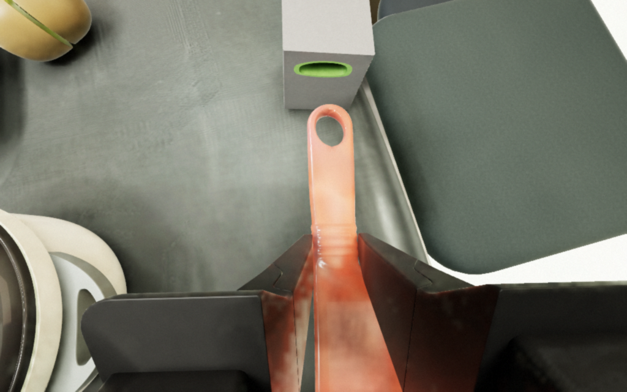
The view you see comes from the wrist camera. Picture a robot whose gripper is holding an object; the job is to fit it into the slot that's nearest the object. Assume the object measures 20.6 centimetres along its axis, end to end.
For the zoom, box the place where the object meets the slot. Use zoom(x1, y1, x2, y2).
zoom(190, 30, 440, 280)
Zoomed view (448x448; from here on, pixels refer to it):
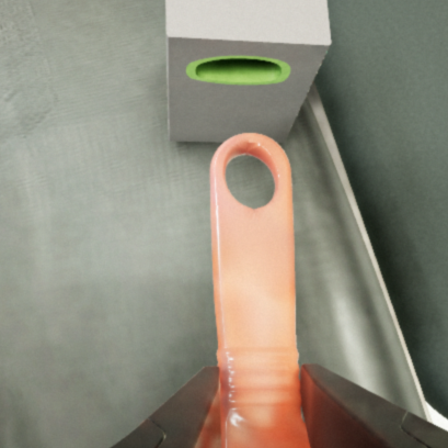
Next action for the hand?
Swing the object's rear end 2° away from the camera, pivoting on its leading end. Move the object 2 mm left and 4 mm towards the camera. Then guide it straight in.
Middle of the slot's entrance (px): (238, 70)
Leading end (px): (248, 137)
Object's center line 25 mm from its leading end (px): (254, 214)
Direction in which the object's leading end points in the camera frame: [-0.05, -0.97, 0.22]
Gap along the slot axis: 20 mm
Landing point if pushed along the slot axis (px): (245, 78)
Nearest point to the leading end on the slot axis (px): (242, 130)
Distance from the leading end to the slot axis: 4 mm
